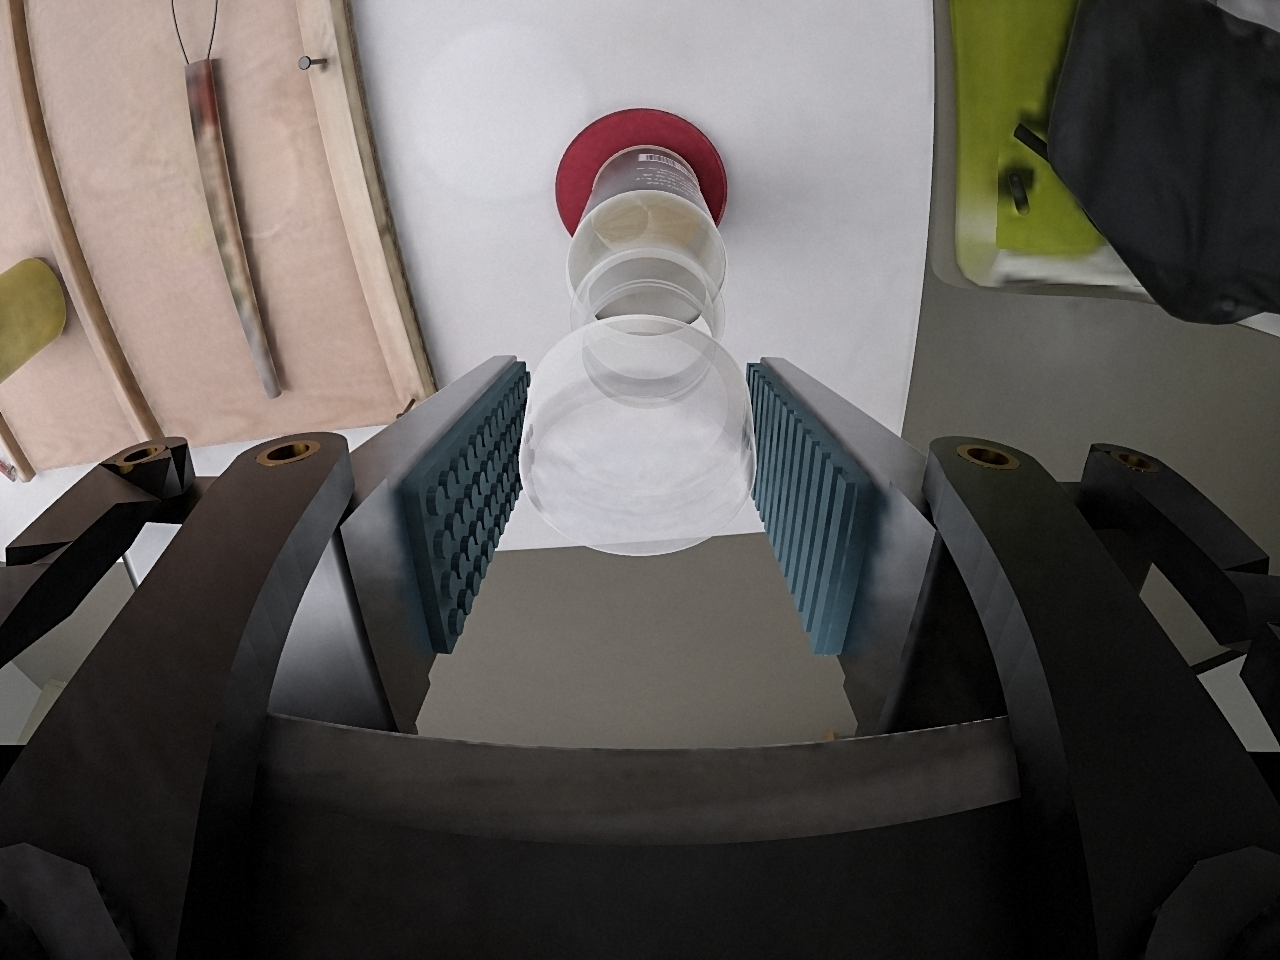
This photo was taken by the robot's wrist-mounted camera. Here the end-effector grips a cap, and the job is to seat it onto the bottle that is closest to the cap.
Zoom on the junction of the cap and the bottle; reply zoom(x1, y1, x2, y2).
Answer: zoom(470, 150, 910, 590)
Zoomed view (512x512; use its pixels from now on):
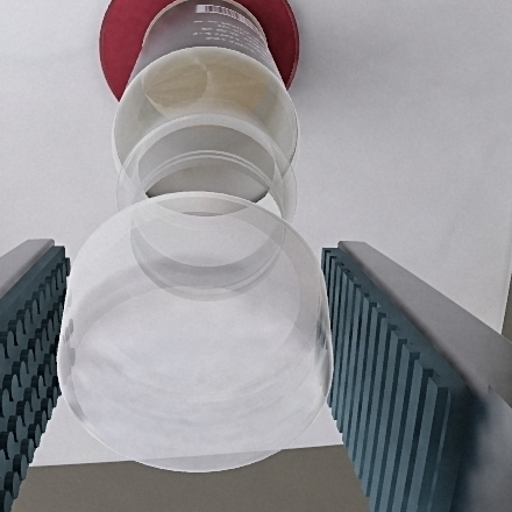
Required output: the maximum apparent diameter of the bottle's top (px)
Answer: 158 px
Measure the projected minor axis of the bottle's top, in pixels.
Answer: 138 px
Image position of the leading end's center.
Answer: (196, 302)
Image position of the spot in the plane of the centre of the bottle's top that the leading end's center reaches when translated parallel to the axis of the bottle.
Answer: (198, 211)
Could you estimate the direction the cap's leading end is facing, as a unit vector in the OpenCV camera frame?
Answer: [0.01, -0.68, 0.73]
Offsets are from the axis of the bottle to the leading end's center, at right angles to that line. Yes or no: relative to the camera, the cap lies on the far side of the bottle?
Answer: No
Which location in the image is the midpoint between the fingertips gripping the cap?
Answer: (195, 309)
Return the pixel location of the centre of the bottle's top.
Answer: (207, 230)
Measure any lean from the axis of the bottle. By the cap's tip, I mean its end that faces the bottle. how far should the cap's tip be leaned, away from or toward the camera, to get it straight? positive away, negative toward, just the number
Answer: +3°
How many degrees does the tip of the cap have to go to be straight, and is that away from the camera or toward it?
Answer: 3°, away from the camera
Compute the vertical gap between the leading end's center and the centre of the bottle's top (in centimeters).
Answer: 3.53 cm
